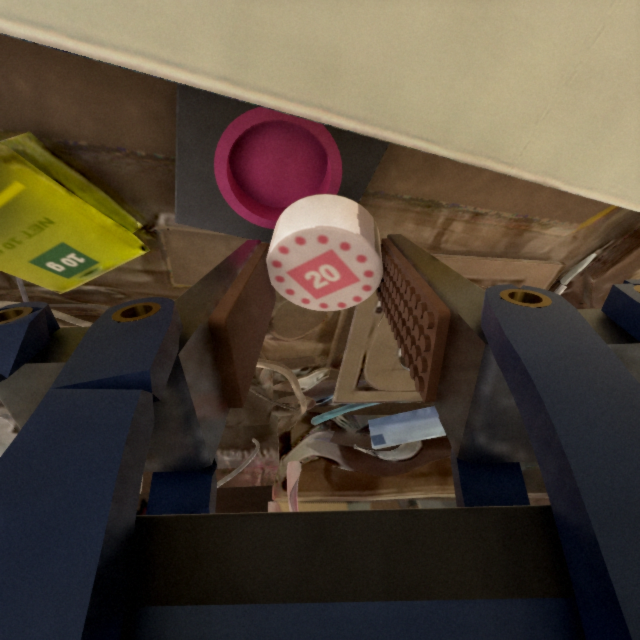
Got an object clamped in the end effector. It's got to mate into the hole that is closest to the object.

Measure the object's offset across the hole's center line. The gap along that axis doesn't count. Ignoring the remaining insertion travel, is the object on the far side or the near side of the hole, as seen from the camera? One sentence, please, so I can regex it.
It is on the far side.
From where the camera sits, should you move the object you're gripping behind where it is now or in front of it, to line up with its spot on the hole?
In front
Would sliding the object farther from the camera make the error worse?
Yes
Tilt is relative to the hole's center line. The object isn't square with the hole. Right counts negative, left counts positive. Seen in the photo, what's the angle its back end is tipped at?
10°
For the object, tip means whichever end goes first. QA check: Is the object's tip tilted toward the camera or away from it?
The tip is tilted 2° away from the camera.
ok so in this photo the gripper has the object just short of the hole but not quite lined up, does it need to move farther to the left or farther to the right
farther to the left
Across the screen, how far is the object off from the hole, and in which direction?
13 mm to the right
